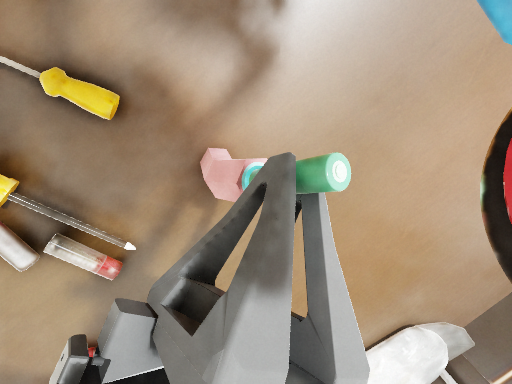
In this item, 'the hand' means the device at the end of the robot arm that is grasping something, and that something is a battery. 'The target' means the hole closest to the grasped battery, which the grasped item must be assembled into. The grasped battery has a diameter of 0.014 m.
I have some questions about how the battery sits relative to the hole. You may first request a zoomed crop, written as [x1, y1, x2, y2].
[210, 100, 370, 260]
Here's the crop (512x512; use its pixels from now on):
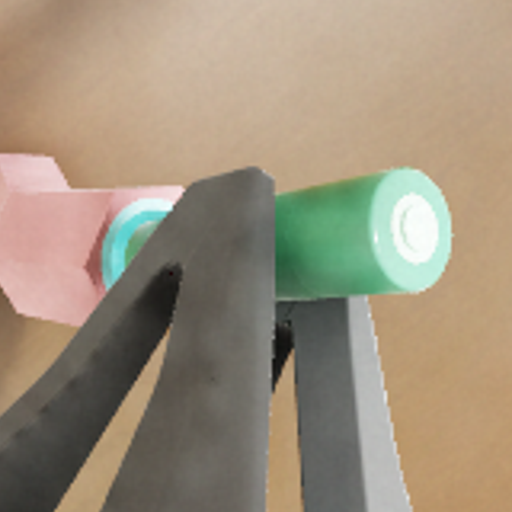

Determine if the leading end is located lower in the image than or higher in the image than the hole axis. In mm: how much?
Lower, 1 mm

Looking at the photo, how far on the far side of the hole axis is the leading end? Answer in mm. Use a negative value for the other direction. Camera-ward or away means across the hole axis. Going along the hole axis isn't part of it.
-3

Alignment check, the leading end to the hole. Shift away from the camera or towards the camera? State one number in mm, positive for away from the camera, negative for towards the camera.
3

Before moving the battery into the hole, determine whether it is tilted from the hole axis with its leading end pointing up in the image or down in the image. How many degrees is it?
Down, 8°

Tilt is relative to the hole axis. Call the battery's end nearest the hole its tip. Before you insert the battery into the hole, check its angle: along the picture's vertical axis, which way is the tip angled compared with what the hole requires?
Down

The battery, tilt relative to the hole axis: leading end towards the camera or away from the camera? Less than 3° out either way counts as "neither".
neither
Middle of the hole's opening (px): [153, 259]
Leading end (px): [158, 264]
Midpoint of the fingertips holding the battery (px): [274, 202]
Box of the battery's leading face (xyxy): [121, 220, 194, 308]
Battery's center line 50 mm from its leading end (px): [420, 228]
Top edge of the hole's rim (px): [158, 209]
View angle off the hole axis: 35°
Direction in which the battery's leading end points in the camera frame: [-0.57, 0.05, 0.82]
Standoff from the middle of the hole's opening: 5 mm
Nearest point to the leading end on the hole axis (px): [172, 261]
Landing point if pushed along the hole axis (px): [140, 262]
